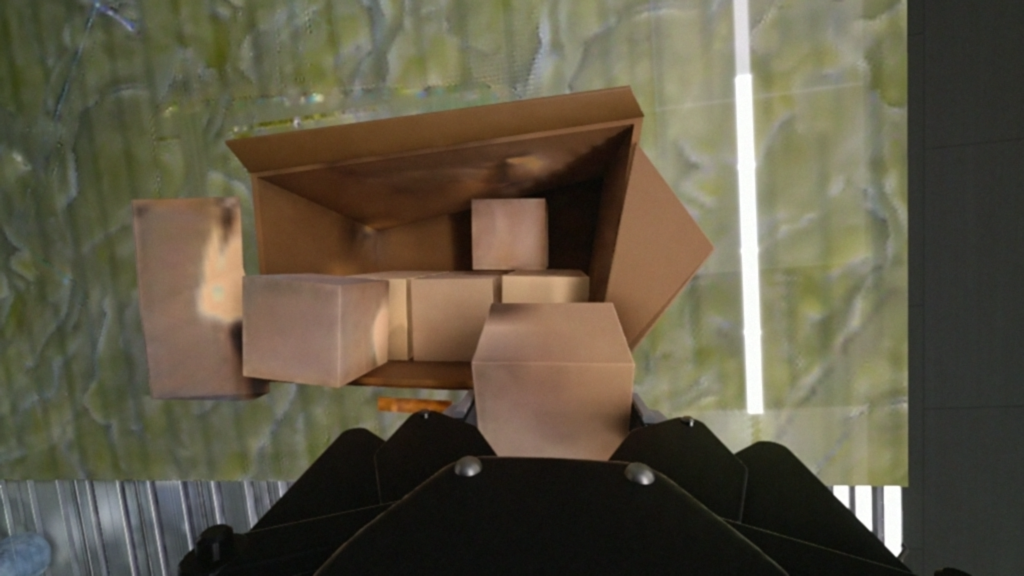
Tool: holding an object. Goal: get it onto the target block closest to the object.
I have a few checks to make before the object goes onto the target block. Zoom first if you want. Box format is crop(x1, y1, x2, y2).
crop(440, 210, 660, 430)
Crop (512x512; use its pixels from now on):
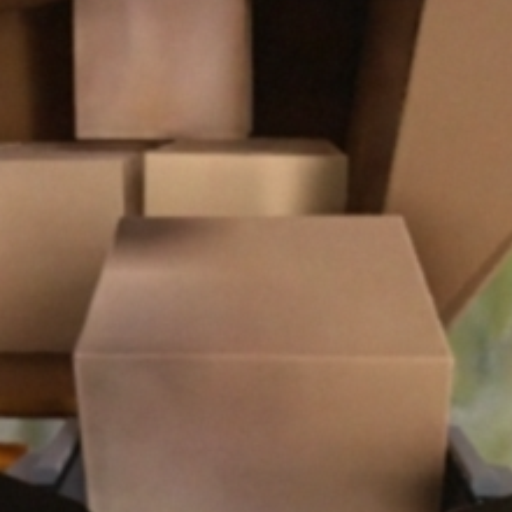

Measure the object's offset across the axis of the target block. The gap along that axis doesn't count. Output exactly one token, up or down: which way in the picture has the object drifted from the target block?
down

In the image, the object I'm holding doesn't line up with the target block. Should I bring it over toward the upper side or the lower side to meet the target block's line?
upper

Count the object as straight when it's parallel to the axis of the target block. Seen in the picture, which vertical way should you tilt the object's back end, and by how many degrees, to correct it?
Up, 17°

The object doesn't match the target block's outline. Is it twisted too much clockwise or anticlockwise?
anticlockwise

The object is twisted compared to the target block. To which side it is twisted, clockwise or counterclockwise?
Counterclockwise

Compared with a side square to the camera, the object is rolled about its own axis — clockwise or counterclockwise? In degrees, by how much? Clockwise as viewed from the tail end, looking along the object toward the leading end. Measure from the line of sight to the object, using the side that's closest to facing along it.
0 deg

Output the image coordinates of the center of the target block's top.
(242, 254)

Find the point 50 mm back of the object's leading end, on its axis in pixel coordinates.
(260, 480)

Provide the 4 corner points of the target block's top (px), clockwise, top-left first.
(145, 151), (346, 155), (339, 357), (143, 348)

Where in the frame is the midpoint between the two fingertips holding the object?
(260, 461)

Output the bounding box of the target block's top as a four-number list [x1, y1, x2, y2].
[143, 151, 346, 357]

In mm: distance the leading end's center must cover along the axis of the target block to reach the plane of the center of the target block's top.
Can't tell exactly when looking along the axis: probably 24 to 51 mm. A side view would settle it.

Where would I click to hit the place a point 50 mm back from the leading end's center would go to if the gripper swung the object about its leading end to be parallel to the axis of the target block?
(252, 404)

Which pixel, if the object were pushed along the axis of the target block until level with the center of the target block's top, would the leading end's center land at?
(262, 287)

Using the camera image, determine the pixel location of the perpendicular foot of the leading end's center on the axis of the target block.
(234, 289)
